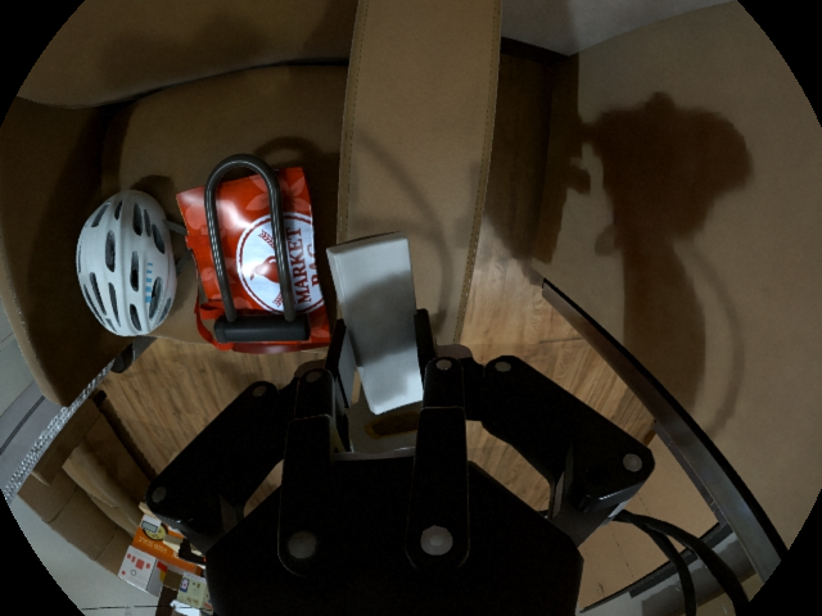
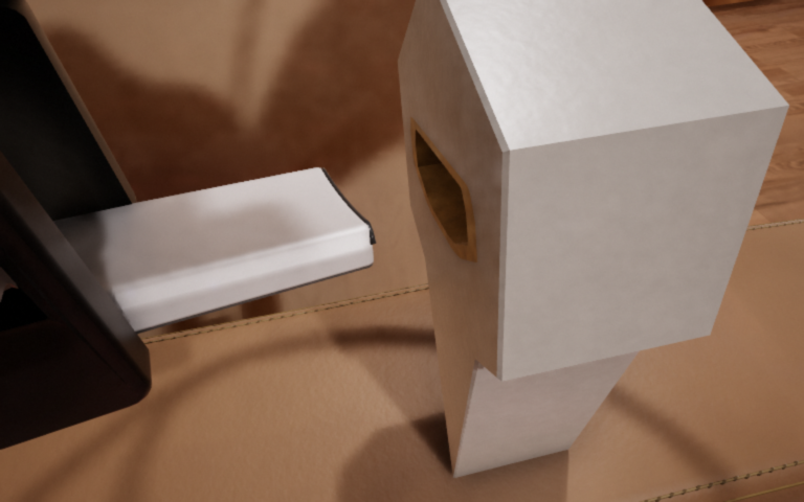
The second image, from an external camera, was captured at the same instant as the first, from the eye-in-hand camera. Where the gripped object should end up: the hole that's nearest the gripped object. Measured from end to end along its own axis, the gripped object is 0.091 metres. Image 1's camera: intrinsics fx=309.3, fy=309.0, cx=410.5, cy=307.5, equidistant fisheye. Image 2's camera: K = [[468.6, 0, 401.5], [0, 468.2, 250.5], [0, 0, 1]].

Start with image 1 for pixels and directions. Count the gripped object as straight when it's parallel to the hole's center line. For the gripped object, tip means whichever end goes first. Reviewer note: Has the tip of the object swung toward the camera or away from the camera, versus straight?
The tip has swung 7° away from the camera.
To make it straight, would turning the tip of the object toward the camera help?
Yes
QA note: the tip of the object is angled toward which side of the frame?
Right
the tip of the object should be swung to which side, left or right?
left
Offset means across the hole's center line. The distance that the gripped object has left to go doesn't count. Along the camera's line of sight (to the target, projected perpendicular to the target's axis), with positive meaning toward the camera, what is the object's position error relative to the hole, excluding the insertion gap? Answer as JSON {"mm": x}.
{"mm": 1.2}
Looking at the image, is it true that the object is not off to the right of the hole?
Yes
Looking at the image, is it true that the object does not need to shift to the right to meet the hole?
No
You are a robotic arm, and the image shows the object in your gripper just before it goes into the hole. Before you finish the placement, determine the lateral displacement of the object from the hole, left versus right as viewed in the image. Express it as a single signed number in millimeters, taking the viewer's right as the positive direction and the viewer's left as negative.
-3.1 mm
